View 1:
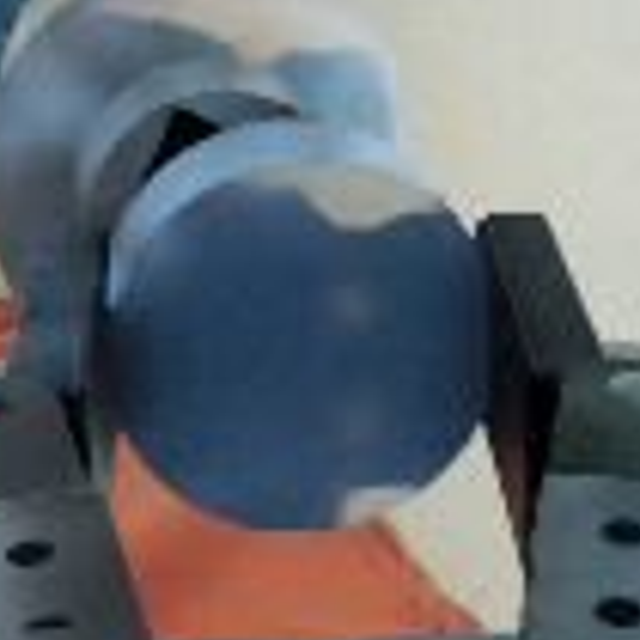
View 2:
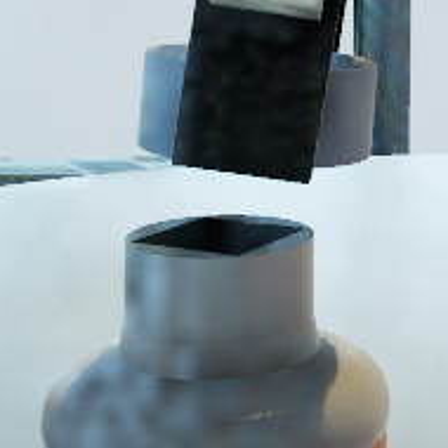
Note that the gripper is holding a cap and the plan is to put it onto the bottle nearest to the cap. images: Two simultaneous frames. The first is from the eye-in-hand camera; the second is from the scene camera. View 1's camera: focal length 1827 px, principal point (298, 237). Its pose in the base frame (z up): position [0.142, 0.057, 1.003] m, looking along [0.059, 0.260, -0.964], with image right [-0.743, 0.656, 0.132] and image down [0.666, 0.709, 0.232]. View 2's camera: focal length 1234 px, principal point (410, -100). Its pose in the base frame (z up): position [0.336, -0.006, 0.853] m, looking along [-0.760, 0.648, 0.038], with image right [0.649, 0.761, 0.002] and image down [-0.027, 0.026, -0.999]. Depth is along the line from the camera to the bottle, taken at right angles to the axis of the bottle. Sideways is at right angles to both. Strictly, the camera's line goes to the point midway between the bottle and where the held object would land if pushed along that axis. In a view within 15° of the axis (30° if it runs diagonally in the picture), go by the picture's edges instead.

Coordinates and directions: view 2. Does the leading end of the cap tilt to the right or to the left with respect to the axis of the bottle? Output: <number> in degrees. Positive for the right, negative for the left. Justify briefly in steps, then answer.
Leading end at (255, 146)
10 mm back along its center line: (259, 87)
If it were straight, that would be at (255, 87)
The difference has a component of 4.2 px to the right
At about 5.92 px/mm, that's 4.2 / 5.92 = 0.7 mm
Its back end leans asin(0.7 / 10) = 4° that way, so its leading end points to the left
Answer: -4
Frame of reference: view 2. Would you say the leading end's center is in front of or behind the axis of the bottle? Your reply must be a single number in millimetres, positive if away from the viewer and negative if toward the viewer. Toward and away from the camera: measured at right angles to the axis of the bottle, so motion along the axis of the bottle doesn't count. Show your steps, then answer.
View 2: leading end at (255, 146), bottle at (220, 234)
View 1: leading end at (287, 300), bottle at (223, 227)
Let g be the gap along the axis, d the offset away from view 2's camera, and s the offset to the right in view 2
s ≈ 5.7 mm
In view 2 it looks 14.2 mm out along the axis: 0.97 g + 0.22 d = 14.2
In view 1 it looks 3.3 mm across the axis (right is positive): 0.98 d - 0.21 s = 3.3
Solving: g = 13.6 mm, d = 4.6 mm
Answer: 4.6
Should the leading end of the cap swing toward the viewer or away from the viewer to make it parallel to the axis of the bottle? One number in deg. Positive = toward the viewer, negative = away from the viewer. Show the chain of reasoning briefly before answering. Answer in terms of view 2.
If it were straight, the cap would be seen about 81° from end-on
It's seen about 80° from end-on
Its back end leans 81 - 80 = 1° toward the viewer, so its leading end points away from the viewer
Answer: 1
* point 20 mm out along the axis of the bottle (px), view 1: (242, 272)
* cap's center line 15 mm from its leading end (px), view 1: (306, 351)
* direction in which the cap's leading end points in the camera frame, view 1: [-0.13, -0.30, 0.94]
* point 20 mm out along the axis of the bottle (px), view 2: (221, 113)
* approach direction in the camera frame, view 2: [0.00, 1.00, -0.04]
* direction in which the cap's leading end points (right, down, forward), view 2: [-0.07, 1.00, -0.04]
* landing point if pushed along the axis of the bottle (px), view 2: (254, 227)
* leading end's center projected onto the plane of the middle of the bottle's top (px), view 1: (272, 268)
